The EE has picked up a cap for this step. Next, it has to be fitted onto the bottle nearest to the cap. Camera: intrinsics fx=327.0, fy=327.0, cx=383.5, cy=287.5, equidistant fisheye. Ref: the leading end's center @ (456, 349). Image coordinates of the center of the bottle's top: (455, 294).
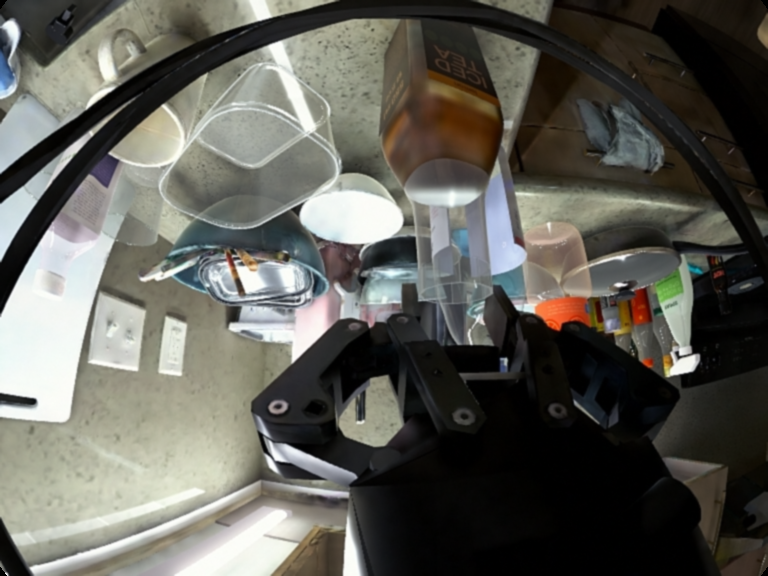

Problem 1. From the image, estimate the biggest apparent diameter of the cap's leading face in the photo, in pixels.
86 px

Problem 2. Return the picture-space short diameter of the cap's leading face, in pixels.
8 px

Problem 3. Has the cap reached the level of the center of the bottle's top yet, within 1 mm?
No

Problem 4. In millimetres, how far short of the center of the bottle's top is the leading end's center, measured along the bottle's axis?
24.8 mm

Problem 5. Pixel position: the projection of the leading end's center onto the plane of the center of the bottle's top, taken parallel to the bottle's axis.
(454, 298)

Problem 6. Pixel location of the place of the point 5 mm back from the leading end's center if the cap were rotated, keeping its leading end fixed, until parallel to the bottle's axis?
(456, 360)

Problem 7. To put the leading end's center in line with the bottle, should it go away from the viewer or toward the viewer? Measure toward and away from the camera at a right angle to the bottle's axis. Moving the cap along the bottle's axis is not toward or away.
Toward

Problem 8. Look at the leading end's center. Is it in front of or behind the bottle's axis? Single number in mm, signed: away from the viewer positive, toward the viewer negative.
7.4

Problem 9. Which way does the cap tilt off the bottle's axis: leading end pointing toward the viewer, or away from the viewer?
Toward
